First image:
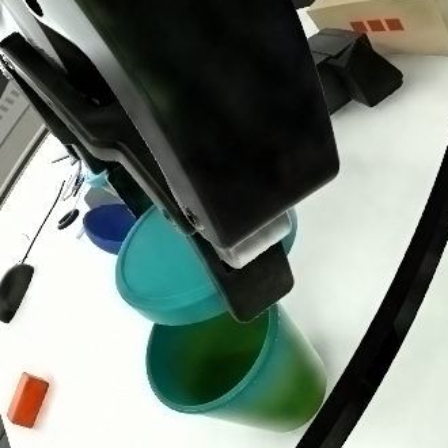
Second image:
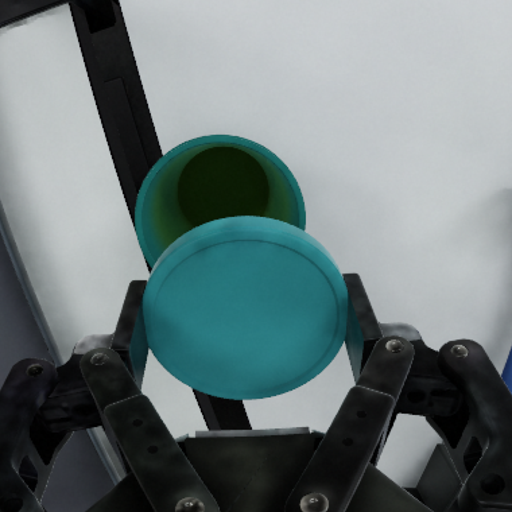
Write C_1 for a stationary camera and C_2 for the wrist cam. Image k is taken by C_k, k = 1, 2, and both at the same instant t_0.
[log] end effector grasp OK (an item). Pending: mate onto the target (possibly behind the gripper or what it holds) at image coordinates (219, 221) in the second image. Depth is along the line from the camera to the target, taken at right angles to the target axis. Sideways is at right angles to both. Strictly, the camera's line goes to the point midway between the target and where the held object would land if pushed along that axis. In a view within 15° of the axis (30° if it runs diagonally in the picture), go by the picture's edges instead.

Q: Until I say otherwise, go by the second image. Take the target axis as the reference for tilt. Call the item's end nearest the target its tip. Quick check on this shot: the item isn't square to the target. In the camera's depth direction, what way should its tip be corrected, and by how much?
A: Away from the camera, 10.0°

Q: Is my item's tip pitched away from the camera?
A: No.

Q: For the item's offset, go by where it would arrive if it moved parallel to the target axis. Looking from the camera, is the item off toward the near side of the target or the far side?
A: Far side

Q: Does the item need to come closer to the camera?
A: Yes.

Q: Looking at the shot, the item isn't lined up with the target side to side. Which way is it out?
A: Right

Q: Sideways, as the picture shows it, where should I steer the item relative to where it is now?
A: Further left

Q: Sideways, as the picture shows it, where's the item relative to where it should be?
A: Too far right
